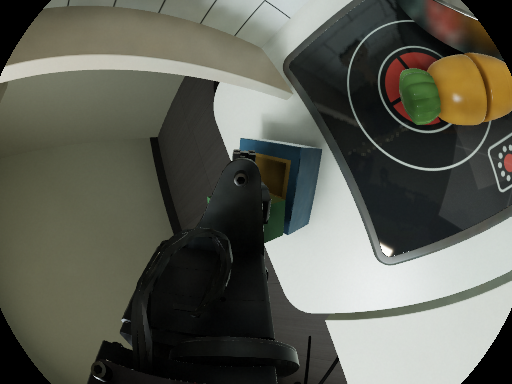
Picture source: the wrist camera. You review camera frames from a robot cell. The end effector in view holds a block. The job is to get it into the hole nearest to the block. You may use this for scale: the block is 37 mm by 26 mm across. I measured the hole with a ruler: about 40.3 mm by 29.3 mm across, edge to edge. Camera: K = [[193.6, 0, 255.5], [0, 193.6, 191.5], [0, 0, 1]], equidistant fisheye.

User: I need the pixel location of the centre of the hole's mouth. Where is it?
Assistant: [262, 176]
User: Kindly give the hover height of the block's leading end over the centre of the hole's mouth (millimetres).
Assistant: 7 mm
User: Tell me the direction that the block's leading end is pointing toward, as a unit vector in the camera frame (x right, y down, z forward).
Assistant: [0.79, -0.17, 0.59]
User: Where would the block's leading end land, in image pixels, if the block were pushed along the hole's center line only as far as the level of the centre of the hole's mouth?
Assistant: [272, 208]
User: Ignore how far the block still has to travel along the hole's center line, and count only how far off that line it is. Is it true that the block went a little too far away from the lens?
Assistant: No
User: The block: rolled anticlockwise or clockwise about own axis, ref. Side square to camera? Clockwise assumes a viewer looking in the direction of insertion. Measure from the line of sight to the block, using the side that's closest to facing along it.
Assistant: Clockwise
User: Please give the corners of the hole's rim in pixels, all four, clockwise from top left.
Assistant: [246, 154], [286, 163], [280, 203], [244, 188]
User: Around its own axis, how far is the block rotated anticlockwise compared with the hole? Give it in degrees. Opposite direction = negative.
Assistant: 4
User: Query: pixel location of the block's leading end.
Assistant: [266, 210]
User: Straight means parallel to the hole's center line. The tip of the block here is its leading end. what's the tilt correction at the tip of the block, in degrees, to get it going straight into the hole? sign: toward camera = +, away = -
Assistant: -8°
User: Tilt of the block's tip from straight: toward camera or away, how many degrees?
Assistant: Toward, 8°
